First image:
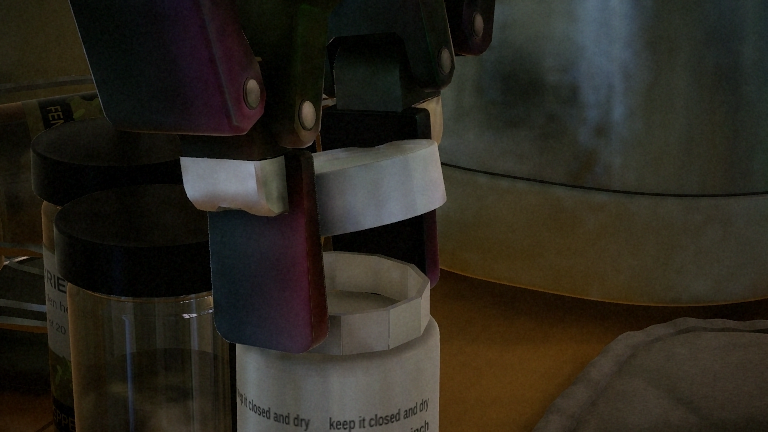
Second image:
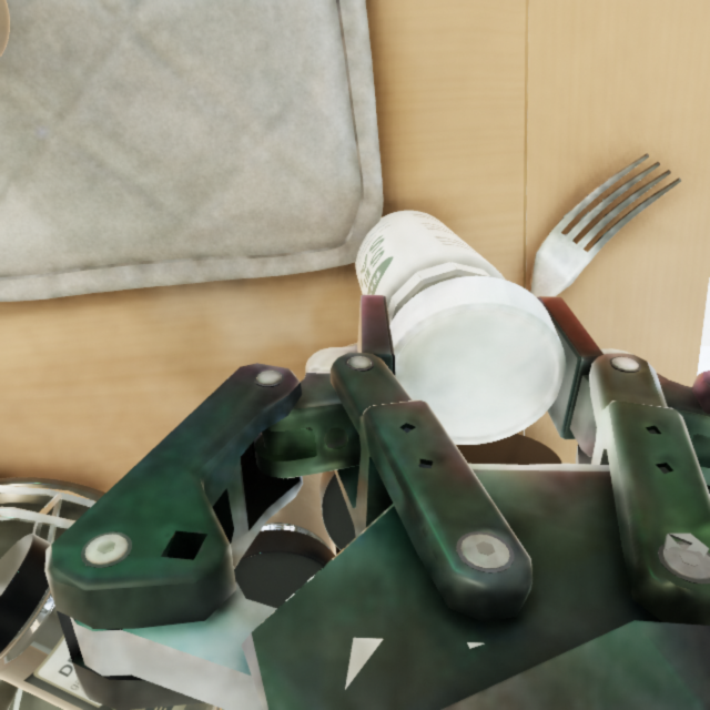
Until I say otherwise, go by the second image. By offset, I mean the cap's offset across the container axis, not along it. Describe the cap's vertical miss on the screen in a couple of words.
Too far up
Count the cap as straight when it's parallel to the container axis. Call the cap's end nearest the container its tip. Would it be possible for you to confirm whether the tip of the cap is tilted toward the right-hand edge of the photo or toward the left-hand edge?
It is tilted toward the right-hand edge.
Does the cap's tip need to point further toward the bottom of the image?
Yes
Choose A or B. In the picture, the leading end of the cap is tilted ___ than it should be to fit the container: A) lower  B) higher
B
